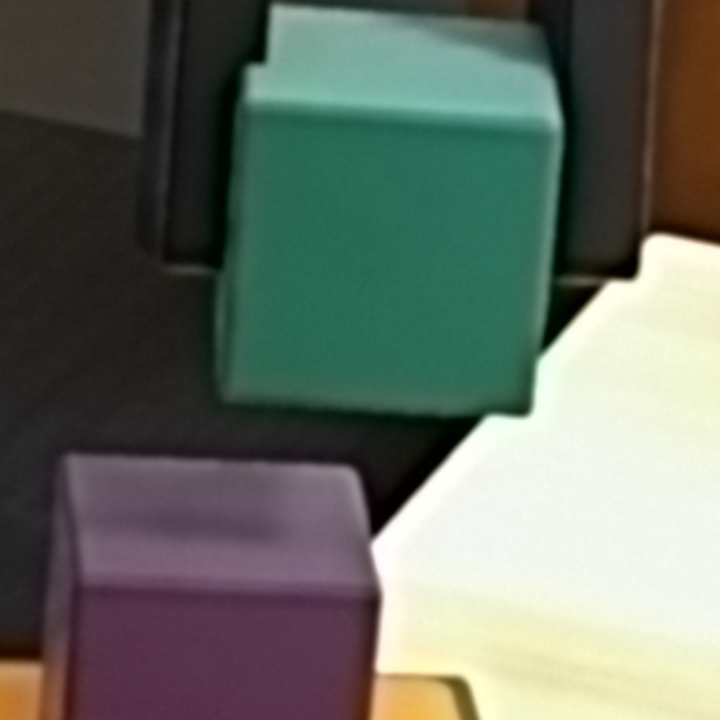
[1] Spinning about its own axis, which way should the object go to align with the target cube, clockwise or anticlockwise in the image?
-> It should go anticlockwise.

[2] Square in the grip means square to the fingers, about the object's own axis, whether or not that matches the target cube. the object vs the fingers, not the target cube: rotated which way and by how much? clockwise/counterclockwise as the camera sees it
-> clockwise, 5°

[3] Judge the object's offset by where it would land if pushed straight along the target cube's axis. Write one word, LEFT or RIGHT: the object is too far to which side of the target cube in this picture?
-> RIGHT

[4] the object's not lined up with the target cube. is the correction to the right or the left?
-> to the left

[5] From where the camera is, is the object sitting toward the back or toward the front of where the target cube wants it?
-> front

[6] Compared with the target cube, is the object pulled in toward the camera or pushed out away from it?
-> Pulled in
